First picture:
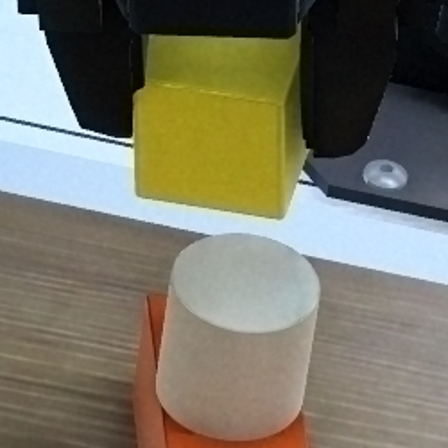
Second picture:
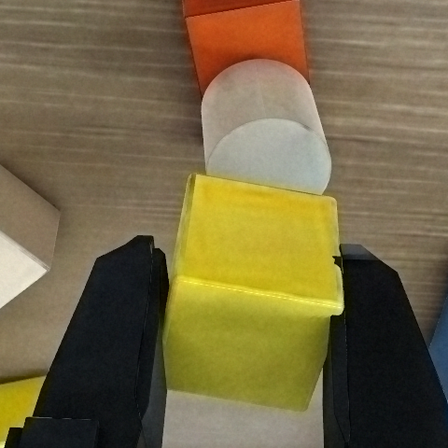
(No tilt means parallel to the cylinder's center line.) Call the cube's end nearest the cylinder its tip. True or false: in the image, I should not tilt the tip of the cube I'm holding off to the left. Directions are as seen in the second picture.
False
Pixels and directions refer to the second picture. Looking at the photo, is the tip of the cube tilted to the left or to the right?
To the right.
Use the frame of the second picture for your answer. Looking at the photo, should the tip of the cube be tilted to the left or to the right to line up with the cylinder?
To the left.
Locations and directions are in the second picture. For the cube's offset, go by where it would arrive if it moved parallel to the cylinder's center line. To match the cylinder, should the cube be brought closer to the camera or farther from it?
Farther
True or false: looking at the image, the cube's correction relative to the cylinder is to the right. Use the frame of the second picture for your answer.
True
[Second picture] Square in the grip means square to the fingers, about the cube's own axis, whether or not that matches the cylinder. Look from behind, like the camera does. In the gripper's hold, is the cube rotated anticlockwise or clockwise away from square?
It's rotated clockwise by 11 degrees.
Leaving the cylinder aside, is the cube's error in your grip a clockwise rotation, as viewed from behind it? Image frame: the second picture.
Yes
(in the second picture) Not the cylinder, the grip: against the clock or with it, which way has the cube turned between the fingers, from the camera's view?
with
